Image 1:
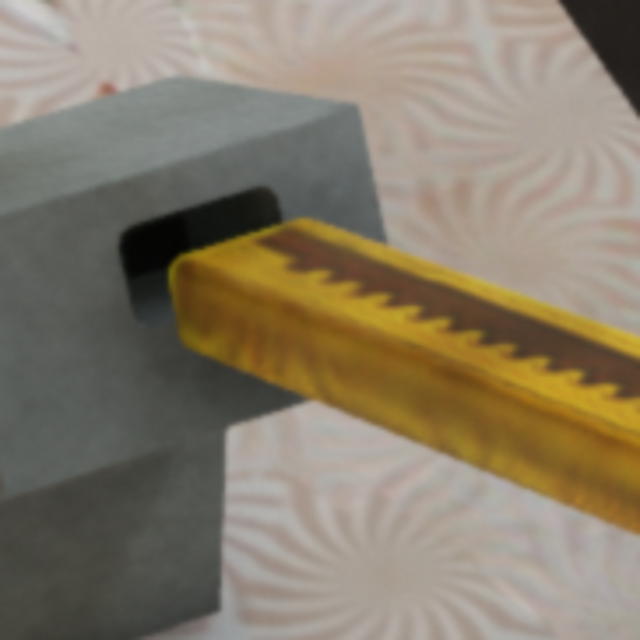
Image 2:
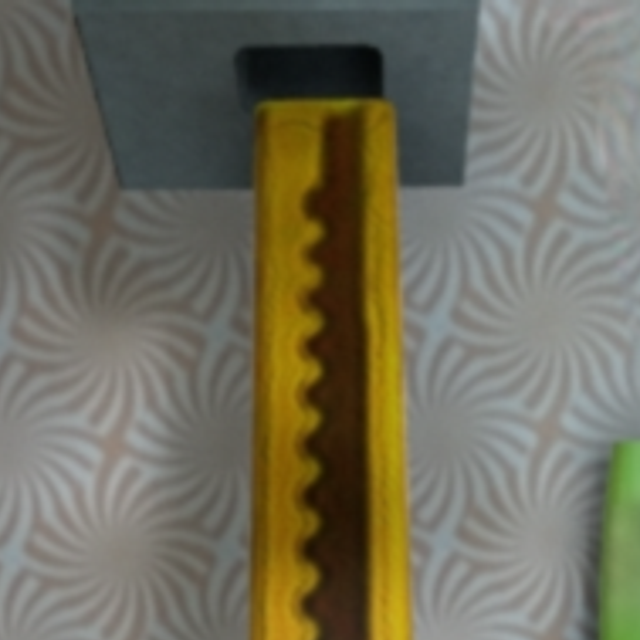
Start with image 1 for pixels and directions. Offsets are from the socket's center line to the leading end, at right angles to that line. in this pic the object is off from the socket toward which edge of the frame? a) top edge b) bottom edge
b
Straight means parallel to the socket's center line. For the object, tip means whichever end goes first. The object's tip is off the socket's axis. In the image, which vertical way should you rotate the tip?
Down
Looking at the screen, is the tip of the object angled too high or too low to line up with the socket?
Too high
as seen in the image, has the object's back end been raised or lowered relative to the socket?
it's been lowered.
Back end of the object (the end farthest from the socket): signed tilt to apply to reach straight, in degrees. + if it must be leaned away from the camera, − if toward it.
-3°
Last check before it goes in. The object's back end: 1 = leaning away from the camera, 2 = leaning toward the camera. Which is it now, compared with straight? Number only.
1
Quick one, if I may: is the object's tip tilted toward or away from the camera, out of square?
Toward
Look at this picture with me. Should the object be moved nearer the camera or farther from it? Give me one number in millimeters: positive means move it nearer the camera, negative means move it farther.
+2.3 mm
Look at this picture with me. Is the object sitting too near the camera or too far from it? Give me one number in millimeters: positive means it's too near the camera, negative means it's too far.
-2.3 mm
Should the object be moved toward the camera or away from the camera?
toward the camera
